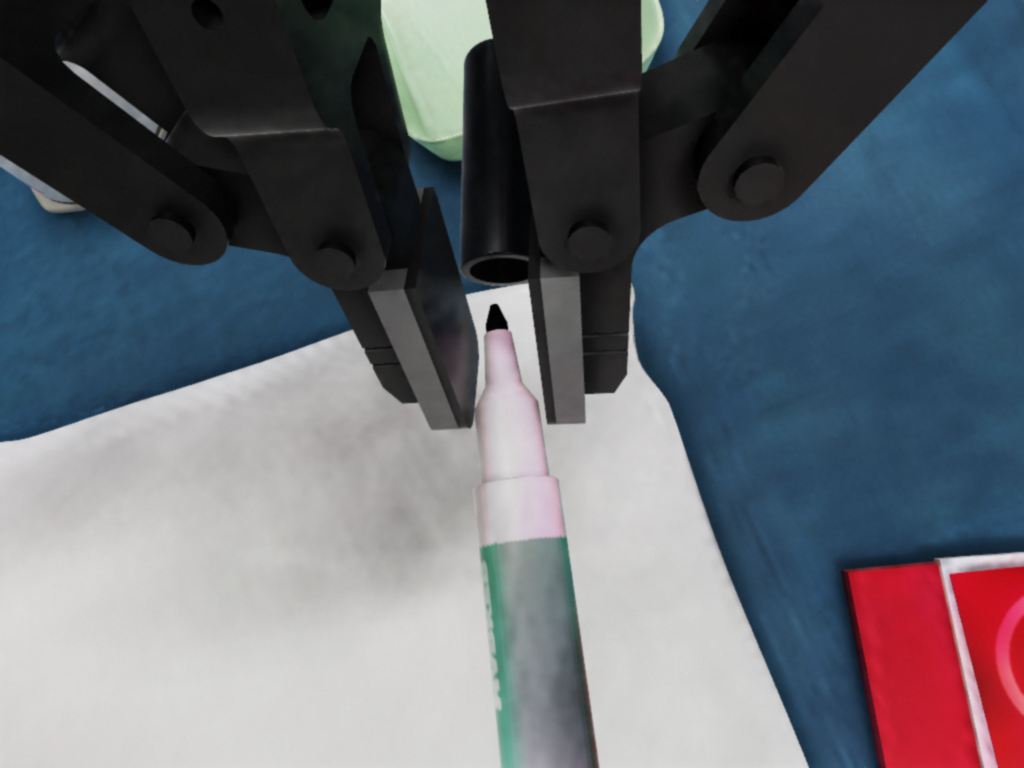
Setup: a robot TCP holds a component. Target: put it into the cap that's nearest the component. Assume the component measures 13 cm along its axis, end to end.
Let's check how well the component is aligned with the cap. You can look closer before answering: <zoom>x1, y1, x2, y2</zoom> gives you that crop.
<zoom>350, 230, 620, 500</zoom>
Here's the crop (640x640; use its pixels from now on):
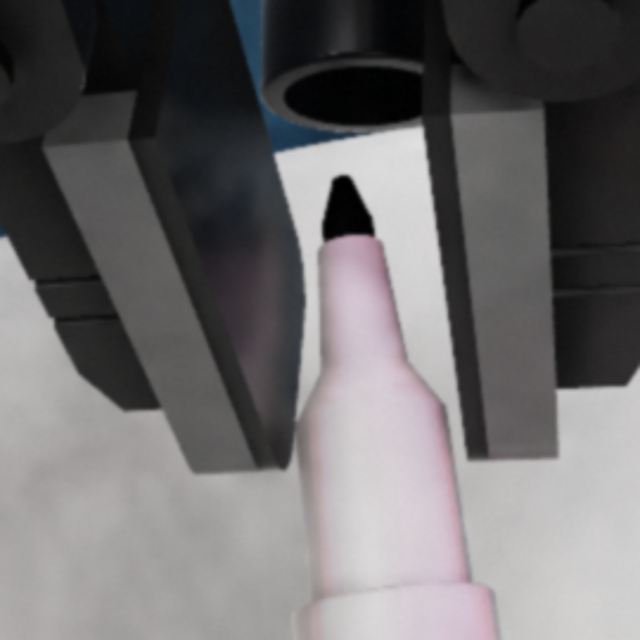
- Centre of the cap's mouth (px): (364, 97)
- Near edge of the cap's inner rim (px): (364, 65)
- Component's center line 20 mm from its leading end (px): (370, 418)
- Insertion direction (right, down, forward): [-0.02, -0.98, 0.20]
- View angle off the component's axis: 65 deg
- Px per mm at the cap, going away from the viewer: 4.8
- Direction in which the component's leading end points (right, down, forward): [-0.12, -0.94, 0.31]
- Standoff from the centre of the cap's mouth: 4 mm
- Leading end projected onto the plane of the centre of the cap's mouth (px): (341, 126)
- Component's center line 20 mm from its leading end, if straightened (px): (345, 426)
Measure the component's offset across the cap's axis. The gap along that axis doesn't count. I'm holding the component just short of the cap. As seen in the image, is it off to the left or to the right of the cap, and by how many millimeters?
To the left, 2 mm
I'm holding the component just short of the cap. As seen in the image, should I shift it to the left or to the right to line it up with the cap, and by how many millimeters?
To the right, 2 mm
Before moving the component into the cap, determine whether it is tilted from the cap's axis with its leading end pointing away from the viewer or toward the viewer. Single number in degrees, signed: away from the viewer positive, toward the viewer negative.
7
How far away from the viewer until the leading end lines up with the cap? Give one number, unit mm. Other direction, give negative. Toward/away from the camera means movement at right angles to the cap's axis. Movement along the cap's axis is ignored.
-6
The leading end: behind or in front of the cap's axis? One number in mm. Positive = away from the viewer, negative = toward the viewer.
6
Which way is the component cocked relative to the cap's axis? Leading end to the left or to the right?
Left
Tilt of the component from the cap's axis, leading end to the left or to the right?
Left
